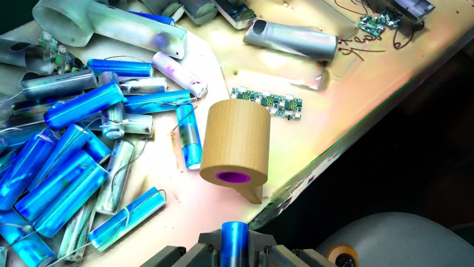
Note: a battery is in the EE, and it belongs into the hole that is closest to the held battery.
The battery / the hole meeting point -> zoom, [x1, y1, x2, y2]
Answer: [190, 137, 320, 267]
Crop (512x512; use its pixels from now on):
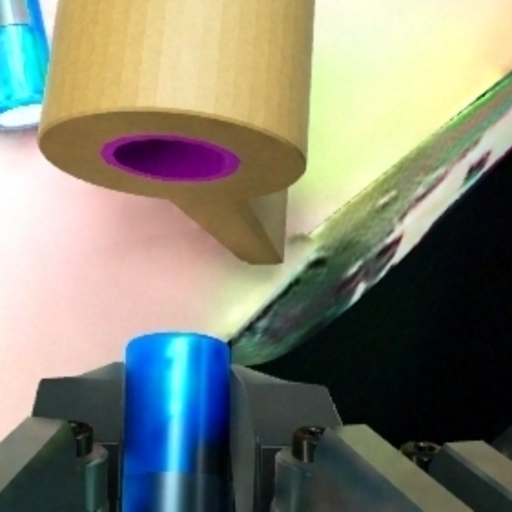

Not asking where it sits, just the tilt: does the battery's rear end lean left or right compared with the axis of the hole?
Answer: Right

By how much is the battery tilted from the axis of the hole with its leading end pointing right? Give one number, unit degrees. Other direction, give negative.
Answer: -4

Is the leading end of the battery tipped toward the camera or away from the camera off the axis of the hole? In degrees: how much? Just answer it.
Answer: 3° away

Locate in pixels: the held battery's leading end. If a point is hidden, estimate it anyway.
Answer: (177, 344)

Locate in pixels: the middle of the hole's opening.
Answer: (171, 160)

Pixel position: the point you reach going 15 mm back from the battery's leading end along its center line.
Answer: (175, 436)

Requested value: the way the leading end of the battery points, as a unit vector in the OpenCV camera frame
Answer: [0.02, -0.87, 0.50]

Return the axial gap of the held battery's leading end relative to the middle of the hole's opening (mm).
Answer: 32.3

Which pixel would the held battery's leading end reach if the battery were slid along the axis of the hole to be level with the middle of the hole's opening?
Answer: (194, 162)

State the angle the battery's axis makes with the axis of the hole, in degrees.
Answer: 5
